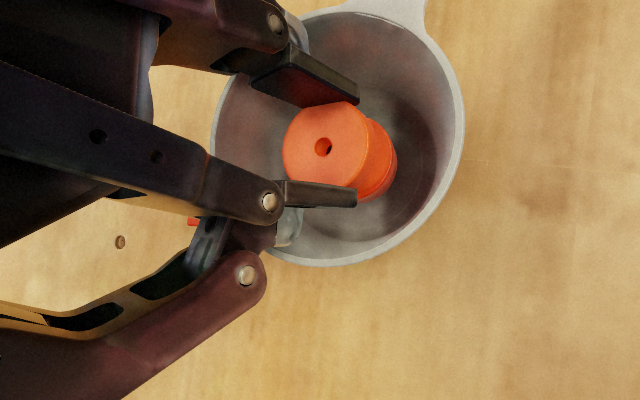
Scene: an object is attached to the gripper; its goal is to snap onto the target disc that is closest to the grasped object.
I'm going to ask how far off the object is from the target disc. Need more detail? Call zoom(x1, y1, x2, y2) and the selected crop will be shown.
zoom(210, 60, 420, 270)
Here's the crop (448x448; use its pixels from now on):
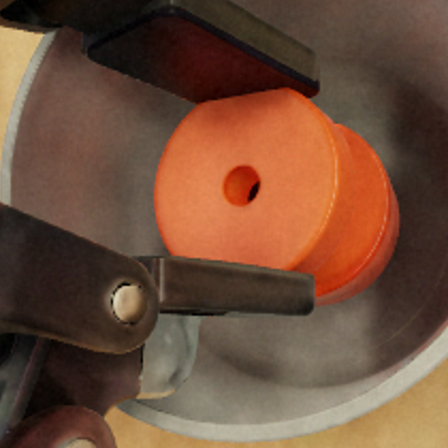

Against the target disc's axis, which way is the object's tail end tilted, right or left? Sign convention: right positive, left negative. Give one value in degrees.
-9

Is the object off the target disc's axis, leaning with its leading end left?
no

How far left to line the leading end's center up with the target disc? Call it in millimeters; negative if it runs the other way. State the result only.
-4.1
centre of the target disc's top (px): (295, 206)
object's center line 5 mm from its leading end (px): (251, 190)
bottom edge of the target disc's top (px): (296, 299)
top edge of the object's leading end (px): (262, 101)
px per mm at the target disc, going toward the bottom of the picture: 4.8
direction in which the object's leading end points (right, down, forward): [0.48, 0.08, 0.88]
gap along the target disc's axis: 9.2 mm
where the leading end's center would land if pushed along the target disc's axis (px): (276, 207)
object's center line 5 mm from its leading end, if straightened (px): (255, 189)
